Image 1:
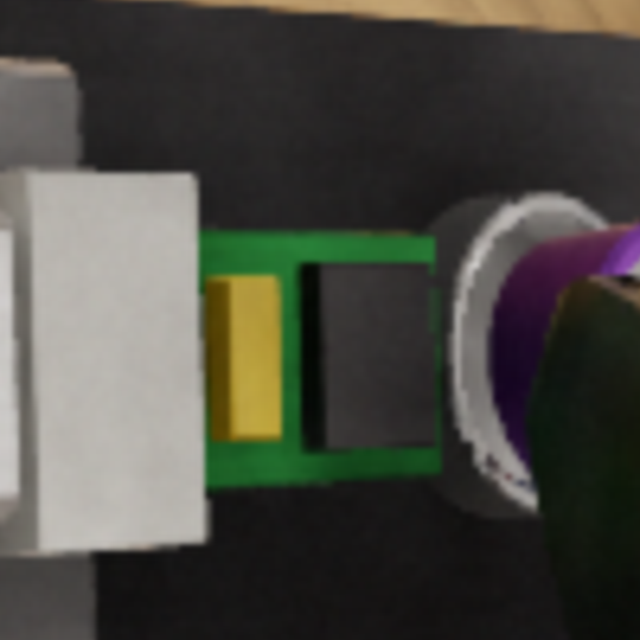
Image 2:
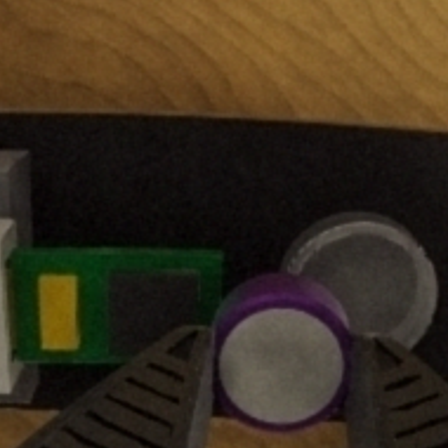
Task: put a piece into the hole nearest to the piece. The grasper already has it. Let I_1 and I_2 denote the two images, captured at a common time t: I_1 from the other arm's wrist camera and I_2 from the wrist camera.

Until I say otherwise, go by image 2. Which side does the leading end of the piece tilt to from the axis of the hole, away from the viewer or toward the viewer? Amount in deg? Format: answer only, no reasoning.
Away, 5.8°

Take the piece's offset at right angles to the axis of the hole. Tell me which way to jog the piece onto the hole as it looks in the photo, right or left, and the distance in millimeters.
Right, 11.9 millimeters
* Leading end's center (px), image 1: [575, 371]
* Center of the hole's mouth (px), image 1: [554, 354]
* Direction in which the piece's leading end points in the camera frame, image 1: [-0.69, 0.09, 0.72]
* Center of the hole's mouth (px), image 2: [359, 299]
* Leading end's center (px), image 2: [280, 338]
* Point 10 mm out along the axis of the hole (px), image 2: [371, 328]
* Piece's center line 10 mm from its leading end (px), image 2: [281, 367]
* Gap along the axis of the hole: 11.5 mm
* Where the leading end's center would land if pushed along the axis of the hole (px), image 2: [274, 304]
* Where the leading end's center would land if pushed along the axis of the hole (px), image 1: [444, 375]

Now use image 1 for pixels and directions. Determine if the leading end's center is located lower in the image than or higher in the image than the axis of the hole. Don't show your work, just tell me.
Lower

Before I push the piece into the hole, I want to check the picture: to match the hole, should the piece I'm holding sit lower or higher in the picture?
higher

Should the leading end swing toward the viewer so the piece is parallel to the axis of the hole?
Yes
